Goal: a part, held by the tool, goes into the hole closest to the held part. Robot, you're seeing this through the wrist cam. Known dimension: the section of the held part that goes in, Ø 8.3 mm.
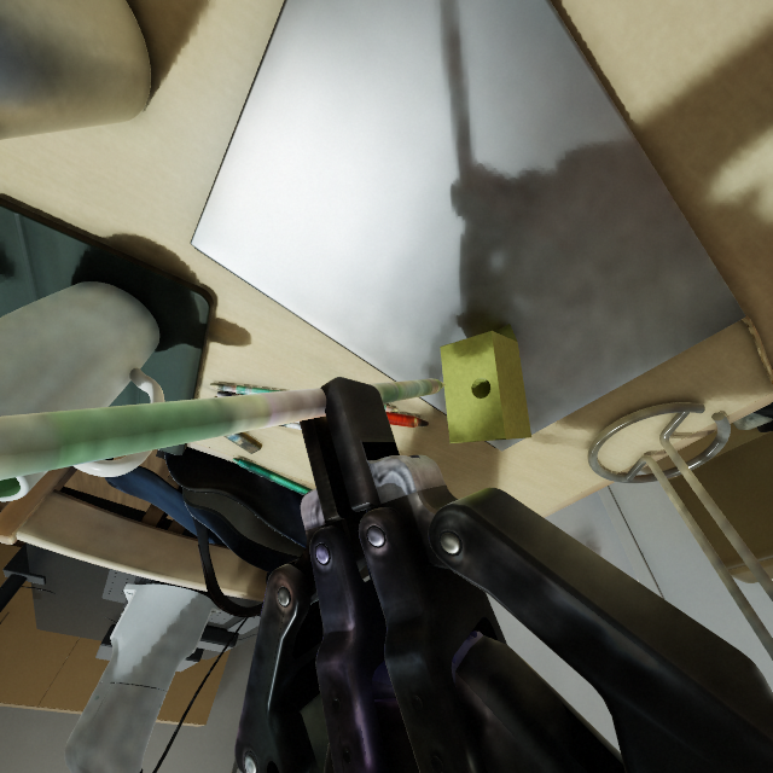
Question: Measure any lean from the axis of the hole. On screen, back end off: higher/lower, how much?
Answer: Lower, 6°
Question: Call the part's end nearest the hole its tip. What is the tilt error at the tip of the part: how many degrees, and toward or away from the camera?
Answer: 15° away from the camera
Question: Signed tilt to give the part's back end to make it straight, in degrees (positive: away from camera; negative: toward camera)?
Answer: +15°
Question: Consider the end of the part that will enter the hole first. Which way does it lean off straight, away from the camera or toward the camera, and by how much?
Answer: Away from the camera, 15°
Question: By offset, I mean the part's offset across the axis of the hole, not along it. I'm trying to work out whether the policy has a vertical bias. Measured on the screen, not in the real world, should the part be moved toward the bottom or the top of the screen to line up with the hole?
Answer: Top
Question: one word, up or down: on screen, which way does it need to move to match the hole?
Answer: up
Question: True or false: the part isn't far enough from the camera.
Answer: False
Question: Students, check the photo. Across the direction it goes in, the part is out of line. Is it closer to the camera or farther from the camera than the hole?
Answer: Farther
